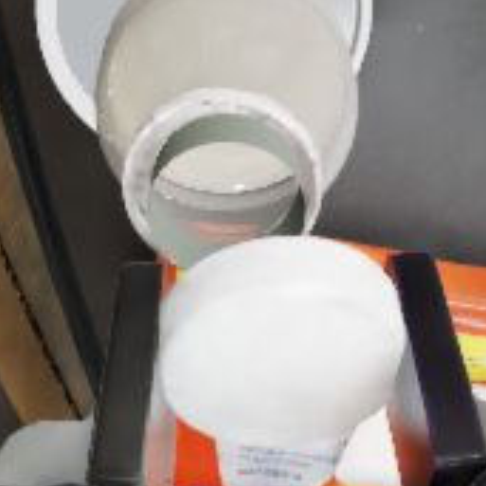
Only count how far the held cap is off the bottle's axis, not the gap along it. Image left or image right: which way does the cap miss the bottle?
Image right
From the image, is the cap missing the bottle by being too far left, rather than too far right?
No
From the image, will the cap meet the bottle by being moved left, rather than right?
Yes
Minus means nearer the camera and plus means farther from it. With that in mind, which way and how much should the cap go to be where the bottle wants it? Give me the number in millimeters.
-6.5 mm
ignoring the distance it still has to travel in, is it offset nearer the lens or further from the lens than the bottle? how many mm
further from the lens, 6.5 mm
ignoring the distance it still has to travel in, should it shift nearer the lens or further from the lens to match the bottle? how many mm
nearer the lens, 6.5 mm
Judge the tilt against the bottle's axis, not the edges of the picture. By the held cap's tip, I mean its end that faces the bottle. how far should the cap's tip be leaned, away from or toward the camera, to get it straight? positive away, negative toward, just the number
+8.3°
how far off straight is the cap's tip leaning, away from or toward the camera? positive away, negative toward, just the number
-8.3°
